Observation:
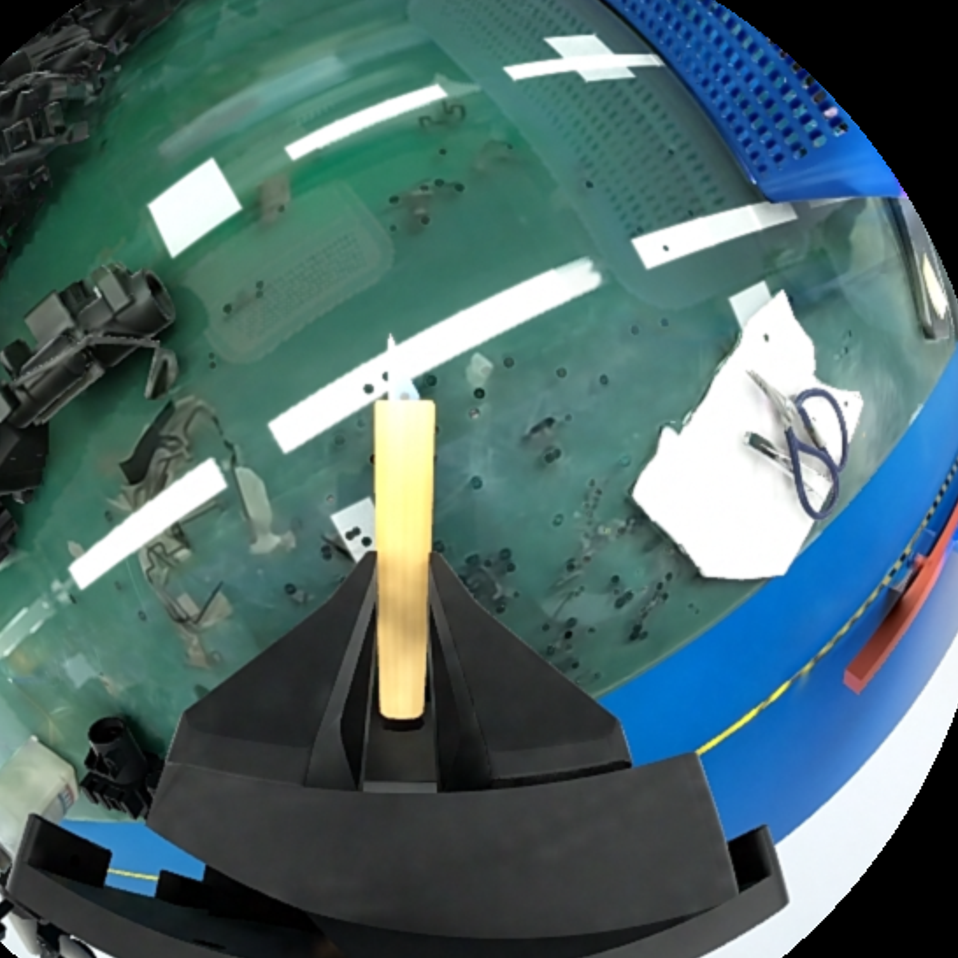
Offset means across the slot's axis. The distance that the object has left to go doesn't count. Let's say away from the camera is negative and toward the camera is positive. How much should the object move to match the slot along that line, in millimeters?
+2.2 mm
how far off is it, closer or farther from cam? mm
farther, 2.2 mm
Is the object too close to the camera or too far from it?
Too far
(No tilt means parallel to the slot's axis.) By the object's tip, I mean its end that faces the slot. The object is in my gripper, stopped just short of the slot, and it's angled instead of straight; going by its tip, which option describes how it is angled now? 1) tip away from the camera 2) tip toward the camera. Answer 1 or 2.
2
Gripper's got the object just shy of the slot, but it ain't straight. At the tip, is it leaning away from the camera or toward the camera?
Toward
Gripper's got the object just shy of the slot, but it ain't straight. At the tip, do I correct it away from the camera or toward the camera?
Away
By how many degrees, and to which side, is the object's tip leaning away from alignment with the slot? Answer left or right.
2 degrees, left
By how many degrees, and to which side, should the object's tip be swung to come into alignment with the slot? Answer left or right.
2 degrees, right
